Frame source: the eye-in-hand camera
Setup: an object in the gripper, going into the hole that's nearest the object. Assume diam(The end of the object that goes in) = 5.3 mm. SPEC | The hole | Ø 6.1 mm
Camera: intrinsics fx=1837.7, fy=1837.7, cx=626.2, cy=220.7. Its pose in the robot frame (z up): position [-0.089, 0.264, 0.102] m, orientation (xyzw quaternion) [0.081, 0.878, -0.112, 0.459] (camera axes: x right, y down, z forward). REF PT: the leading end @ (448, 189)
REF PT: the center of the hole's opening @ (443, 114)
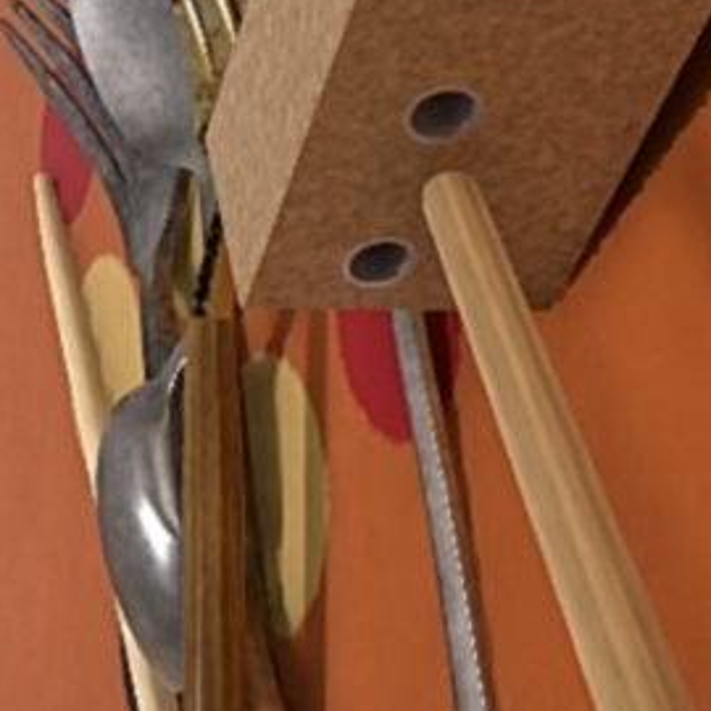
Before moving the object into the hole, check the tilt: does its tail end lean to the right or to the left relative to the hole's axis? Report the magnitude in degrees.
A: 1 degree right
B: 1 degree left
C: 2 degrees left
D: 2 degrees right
D
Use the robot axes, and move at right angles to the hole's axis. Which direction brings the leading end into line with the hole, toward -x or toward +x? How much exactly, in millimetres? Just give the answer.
3.3 mm -x
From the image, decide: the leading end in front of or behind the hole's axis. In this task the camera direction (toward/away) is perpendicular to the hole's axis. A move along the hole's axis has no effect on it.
behind
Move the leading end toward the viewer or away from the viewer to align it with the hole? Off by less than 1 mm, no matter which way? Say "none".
toward
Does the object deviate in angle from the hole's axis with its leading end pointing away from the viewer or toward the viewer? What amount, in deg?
11 degrees away
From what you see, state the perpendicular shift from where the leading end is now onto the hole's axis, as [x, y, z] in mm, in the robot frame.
[-3.3, -1.6, 0.8]
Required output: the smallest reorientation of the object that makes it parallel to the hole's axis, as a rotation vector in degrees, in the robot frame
[-5, -2, -11]
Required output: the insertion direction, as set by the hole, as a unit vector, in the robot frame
[0.44, -0.90, 0.00]
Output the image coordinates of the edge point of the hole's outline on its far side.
(450, 136)
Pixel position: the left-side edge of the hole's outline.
(410, 124)
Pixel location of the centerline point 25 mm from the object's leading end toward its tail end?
(519, 377)
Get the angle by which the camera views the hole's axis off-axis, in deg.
49
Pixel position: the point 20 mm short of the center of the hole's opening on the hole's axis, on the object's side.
(498, 287)
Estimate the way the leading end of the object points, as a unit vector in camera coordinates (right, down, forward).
[-0.30, -0.61, 0.74]
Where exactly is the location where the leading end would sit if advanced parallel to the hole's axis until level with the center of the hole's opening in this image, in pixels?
(434, 144)
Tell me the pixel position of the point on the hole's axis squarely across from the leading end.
(458, 160)
